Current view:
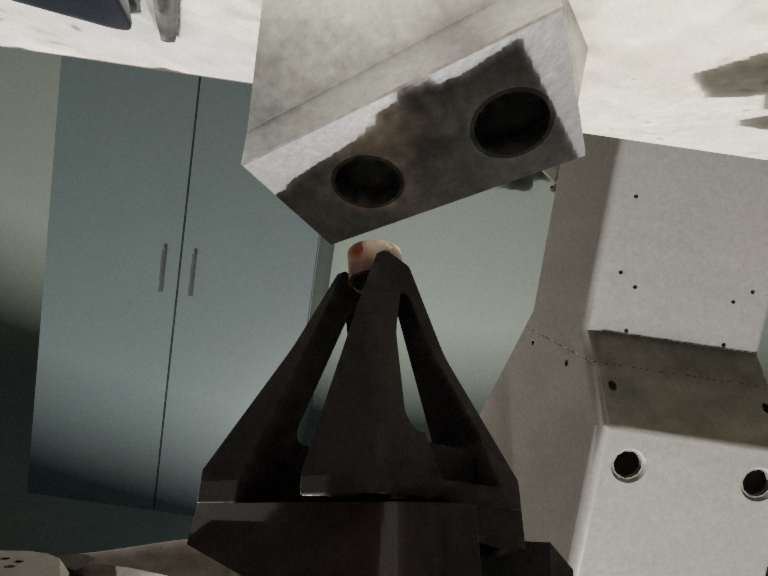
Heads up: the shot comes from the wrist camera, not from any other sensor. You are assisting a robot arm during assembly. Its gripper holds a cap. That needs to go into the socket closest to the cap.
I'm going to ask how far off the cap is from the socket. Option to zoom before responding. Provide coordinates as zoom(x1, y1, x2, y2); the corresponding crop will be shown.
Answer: zoom(270, 120, 450, 300)
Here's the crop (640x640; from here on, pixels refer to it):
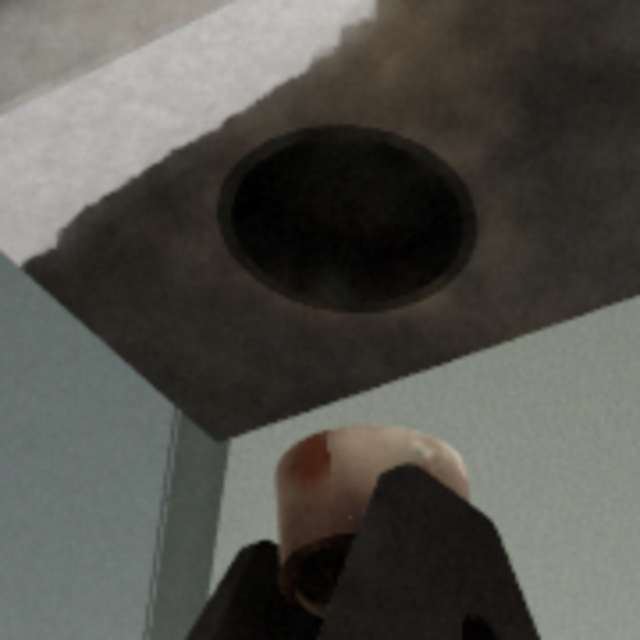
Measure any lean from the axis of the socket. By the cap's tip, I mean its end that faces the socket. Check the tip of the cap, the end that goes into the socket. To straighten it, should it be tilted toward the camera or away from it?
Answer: Away from it
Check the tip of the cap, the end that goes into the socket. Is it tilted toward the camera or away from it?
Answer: Toward the camera
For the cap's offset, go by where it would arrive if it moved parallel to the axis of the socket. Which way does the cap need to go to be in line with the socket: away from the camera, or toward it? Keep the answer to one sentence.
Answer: It needs to go toward the camera.
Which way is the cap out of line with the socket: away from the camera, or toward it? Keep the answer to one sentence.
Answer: It is out of line away from the camera.
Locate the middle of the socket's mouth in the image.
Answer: (349, 226)
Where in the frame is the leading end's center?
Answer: (372, 474)
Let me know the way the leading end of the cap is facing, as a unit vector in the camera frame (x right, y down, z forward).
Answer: [-0.04, -0.90, 0.43]
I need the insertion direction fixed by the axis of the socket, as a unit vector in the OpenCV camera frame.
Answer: [-0.02, -0.87, 0.49]
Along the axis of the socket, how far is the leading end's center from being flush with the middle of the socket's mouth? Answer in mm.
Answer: 24 mm
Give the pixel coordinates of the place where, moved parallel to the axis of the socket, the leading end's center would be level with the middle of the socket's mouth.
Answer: (369, 288)
